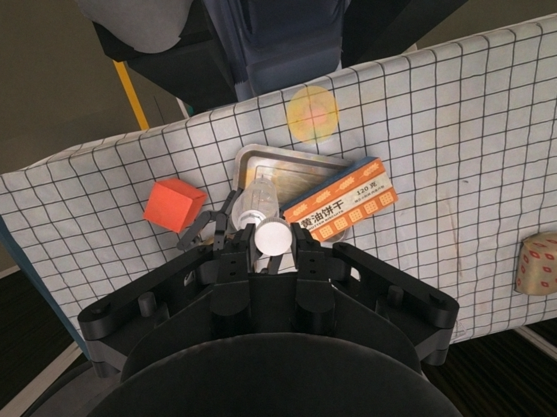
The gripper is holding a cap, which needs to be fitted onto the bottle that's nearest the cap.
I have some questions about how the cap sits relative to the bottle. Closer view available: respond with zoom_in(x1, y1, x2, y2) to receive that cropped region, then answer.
zoom_in(210, 190, 320, 300)
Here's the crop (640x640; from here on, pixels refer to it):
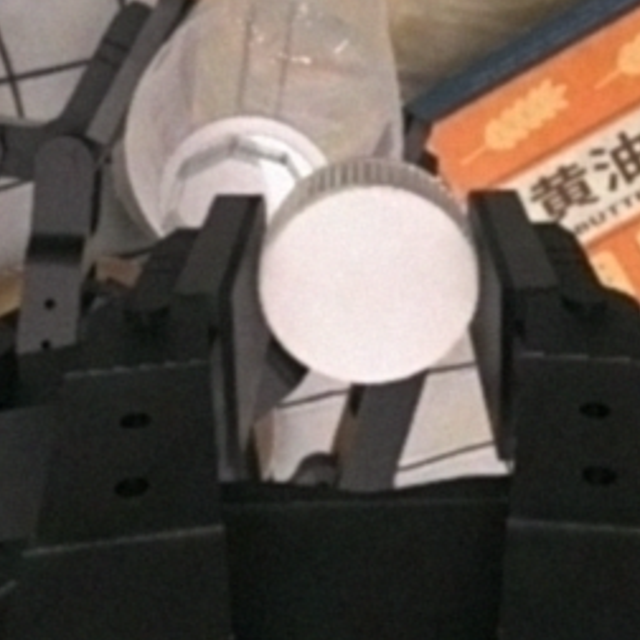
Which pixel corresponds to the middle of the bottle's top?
[236, 223]
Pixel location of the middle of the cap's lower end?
[368, 252]
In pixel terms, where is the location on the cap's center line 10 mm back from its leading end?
[369, 281]
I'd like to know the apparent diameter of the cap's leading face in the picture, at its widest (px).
207
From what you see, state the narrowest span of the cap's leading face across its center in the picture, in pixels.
190
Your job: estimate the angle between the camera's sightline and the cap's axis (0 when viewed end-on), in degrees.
22
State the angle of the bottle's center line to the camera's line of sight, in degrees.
22
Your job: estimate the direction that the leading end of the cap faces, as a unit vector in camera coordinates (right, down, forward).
[-0.03, -0.26, 0.96]
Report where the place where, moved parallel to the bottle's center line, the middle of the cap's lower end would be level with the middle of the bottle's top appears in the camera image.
[367, 201]
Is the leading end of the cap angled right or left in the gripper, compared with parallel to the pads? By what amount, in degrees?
0 deg
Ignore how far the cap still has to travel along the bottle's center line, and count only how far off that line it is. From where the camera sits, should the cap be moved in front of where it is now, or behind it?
behind
